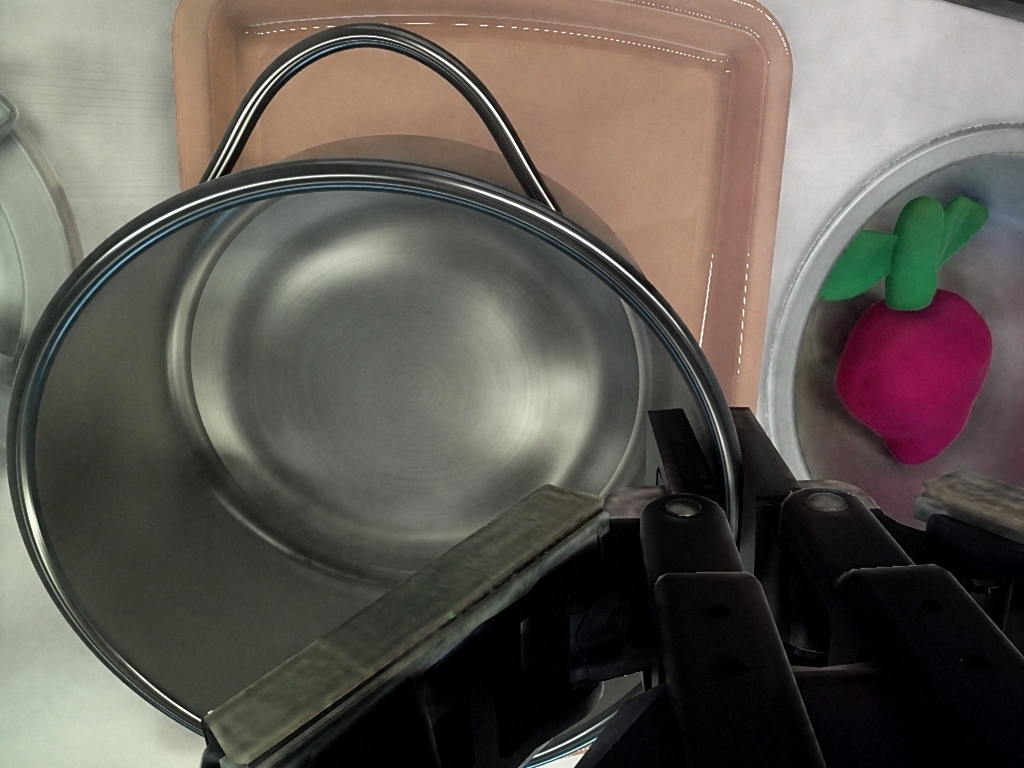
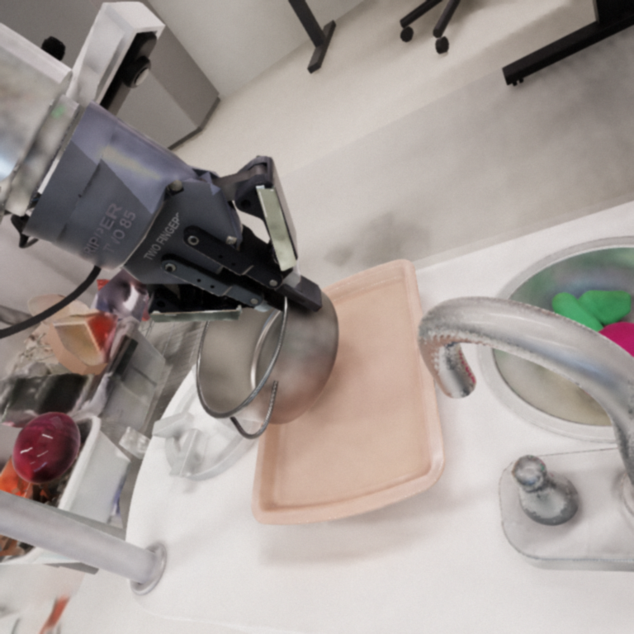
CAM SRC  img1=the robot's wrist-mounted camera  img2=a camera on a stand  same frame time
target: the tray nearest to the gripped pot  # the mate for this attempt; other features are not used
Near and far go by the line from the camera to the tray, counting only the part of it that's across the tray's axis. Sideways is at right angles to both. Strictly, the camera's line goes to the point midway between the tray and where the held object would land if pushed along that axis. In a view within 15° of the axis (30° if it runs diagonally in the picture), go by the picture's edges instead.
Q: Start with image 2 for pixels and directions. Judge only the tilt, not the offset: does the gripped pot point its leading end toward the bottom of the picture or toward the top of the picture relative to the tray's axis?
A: Up
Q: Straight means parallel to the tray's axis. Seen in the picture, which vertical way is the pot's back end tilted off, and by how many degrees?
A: Down, 19.5°
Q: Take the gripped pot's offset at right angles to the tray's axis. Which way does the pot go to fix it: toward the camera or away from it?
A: Toward the camera, 26.9 mm.
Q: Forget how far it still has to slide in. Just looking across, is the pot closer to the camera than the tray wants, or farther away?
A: farther away
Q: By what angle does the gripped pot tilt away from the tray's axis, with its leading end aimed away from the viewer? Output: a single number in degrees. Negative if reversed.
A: -1.1
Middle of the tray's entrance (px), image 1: (499, 411)
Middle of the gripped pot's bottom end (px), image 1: (415, 389)
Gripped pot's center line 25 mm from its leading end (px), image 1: (398, 445)
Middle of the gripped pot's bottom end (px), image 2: (294, 355)
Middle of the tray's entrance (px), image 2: (337, 375)
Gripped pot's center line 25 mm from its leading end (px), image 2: (269, 346)
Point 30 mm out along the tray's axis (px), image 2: (317, 355)
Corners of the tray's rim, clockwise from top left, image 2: (281, 312), (404, 258), (435, 483), (255, 521)
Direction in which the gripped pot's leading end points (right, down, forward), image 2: [0.75, 0.32, 0.58]
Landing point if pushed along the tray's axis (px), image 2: (311, 371)
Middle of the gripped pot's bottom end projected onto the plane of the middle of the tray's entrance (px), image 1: (399, 362)
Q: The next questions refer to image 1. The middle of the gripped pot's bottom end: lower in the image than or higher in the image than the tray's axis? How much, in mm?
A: 14.9 mm higher
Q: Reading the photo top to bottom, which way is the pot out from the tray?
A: Toward the top
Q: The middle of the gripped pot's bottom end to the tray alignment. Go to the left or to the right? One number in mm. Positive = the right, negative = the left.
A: 25.6
